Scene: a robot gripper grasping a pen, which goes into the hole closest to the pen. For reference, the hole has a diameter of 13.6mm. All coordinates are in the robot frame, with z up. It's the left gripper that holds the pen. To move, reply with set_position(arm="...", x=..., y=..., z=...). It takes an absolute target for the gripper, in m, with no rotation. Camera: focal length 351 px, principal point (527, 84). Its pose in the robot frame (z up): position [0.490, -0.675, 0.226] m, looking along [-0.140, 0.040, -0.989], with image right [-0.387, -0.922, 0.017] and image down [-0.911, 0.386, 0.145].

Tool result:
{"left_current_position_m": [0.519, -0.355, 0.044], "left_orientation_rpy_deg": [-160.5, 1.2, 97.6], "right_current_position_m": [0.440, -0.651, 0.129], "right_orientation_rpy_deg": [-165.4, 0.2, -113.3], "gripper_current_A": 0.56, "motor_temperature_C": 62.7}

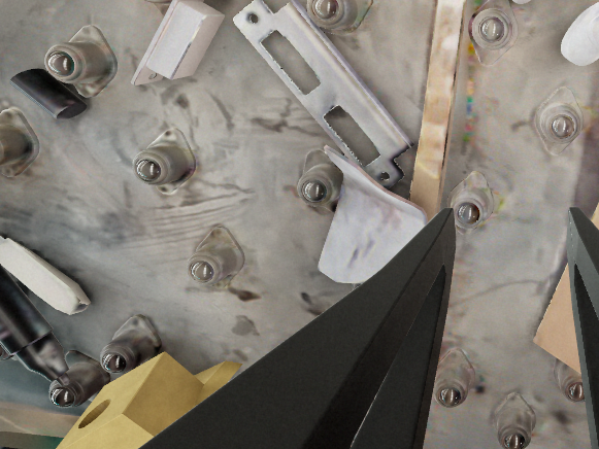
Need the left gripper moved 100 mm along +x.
set_position(arm="left", x=0.619, y=-0.355, z=0.044)
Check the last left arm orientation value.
[-160.5, 1.2, 97.6]
